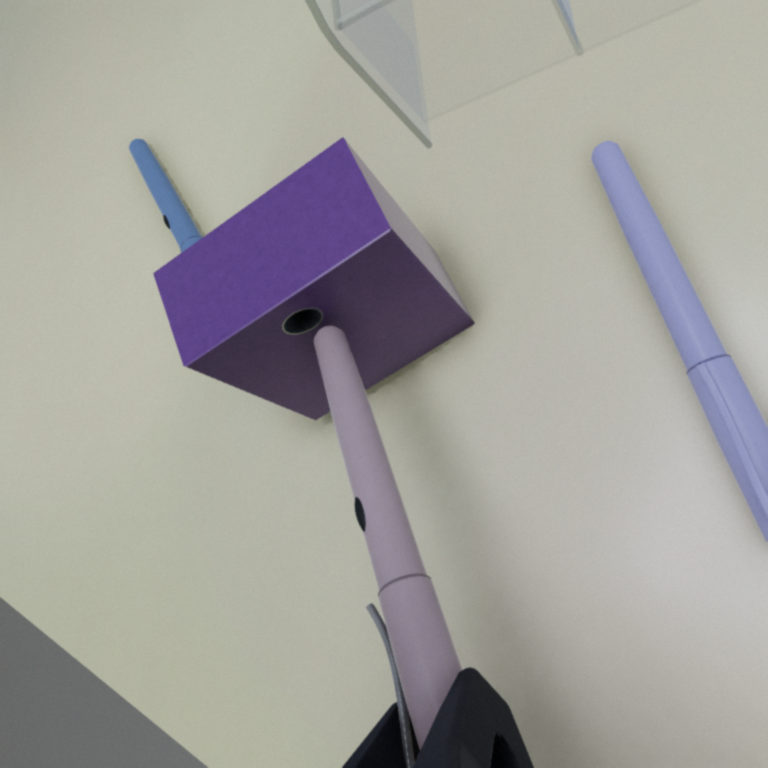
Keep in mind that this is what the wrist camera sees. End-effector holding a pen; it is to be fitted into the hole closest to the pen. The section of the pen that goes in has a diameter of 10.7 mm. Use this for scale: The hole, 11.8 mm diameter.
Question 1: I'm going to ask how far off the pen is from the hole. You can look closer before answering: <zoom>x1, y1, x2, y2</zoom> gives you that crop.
<zoom>230, 270, 410, 450</zoom>
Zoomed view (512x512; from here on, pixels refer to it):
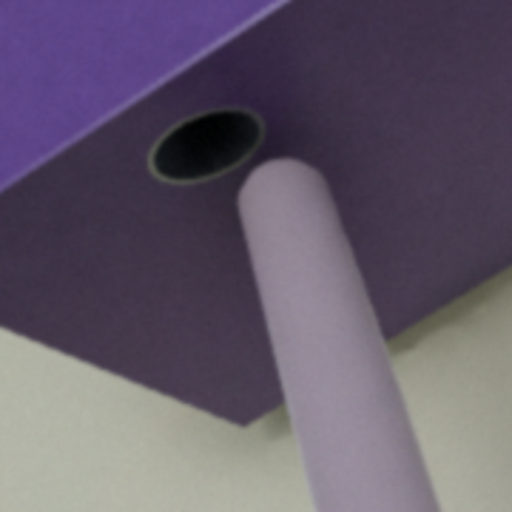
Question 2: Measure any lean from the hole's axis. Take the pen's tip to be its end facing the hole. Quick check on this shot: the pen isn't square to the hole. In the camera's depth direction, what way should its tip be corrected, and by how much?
Toward the camera, 12.8°
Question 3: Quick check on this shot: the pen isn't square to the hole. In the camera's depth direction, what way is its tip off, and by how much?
Away from the camera, 12.8°
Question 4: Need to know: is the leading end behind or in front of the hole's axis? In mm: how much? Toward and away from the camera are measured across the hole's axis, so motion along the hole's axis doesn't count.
Behind, 7.7 mm
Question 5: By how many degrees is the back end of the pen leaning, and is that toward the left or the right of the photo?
5.3°, toward the left.
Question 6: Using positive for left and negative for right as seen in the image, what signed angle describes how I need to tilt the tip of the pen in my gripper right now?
5.3°
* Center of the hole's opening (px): (207, 146)
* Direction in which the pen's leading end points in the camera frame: [-0.26, -0.75, 0.60]
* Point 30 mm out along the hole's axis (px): (307, 383)
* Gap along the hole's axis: 3.1 mm
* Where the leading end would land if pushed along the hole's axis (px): (268, 160)
